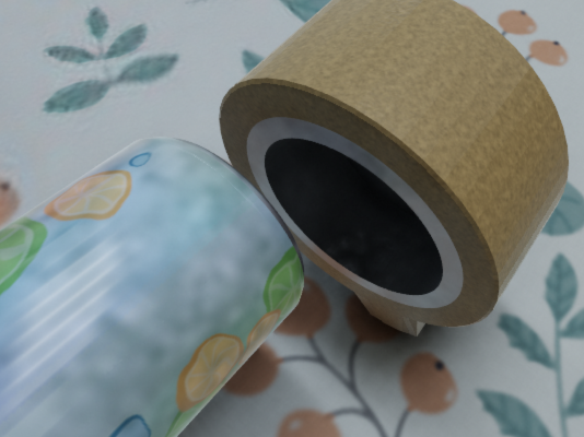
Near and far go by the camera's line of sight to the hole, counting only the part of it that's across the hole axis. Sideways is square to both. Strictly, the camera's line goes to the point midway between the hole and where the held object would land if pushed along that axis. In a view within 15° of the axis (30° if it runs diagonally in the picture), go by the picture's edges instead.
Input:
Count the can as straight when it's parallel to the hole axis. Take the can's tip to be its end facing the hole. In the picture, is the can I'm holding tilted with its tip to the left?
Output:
No

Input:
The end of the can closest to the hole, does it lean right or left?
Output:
It leans right.

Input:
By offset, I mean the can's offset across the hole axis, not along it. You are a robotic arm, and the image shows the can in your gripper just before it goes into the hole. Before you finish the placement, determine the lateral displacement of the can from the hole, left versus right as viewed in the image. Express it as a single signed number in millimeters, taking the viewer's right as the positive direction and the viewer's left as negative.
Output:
-24.0 mm

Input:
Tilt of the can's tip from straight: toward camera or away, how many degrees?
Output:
Away, 7°

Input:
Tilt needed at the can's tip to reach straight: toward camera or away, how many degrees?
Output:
Toward, 7°
